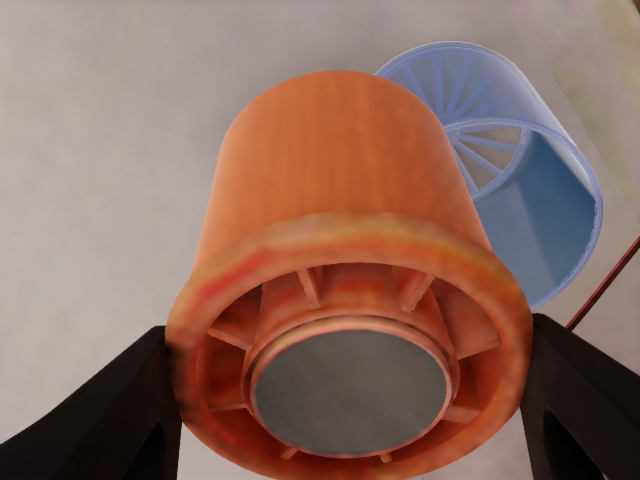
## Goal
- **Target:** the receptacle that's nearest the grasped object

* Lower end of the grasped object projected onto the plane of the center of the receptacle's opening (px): (334, 170)
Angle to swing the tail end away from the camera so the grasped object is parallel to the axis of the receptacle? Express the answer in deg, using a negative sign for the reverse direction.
-5.5
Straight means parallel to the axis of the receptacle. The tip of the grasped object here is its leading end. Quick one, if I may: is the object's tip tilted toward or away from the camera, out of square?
Toward
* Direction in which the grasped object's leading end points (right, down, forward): [-0.03, -0.62, 0.78]
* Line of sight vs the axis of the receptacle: 34.8°
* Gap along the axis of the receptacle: 2.9 mm
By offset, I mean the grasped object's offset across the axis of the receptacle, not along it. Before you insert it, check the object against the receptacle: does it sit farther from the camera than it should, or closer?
Closer
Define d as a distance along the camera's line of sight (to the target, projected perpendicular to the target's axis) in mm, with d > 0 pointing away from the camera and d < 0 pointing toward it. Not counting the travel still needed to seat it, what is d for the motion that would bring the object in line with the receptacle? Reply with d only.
23.8
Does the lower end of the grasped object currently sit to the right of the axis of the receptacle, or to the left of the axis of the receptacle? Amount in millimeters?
Left, 27.5 mm
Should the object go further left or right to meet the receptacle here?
right
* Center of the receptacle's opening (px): (477, 232)
